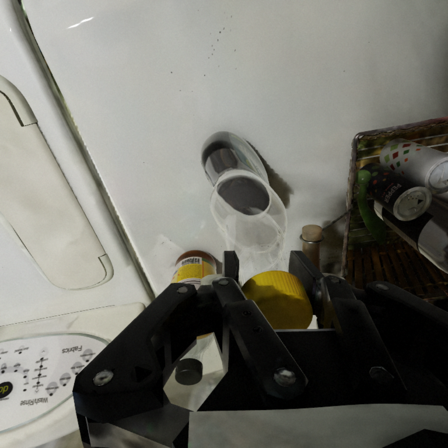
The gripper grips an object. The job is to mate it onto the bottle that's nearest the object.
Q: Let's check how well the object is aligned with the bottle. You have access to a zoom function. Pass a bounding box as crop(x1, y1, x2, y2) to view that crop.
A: crop(210, 230, 320, 340)
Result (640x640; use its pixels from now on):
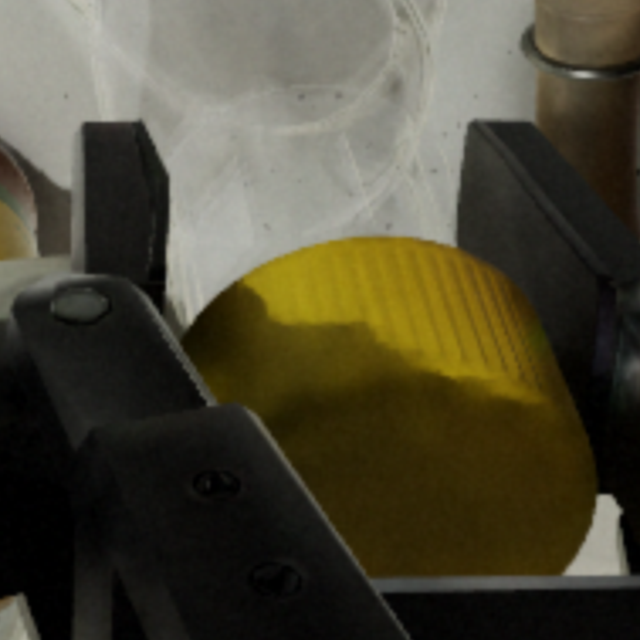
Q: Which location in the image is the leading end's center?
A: (355, 382)
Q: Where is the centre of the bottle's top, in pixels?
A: (332, 332)
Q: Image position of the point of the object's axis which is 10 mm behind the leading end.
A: (379, 468)
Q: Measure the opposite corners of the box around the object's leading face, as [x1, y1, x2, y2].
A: [166, 233, 545, 515]
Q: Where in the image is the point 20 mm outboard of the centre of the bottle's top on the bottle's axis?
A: (376, 494)
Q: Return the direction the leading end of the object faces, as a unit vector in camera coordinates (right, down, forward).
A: [-0.05, -0.49, 0.87]
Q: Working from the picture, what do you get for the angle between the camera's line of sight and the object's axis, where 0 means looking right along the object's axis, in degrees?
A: 46
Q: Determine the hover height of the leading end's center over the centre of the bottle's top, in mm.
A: 11.2
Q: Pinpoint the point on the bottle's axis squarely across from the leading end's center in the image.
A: (355, 418)
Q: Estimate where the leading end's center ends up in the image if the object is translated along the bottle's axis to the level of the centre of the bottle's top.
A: (331, 298)
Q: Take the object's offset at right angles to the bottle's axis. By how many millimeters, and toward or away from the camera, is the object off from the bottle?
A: 4.5 mm toward the camera.
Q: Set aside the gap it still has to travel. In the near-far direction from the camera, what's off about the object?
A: It's too near the camera.
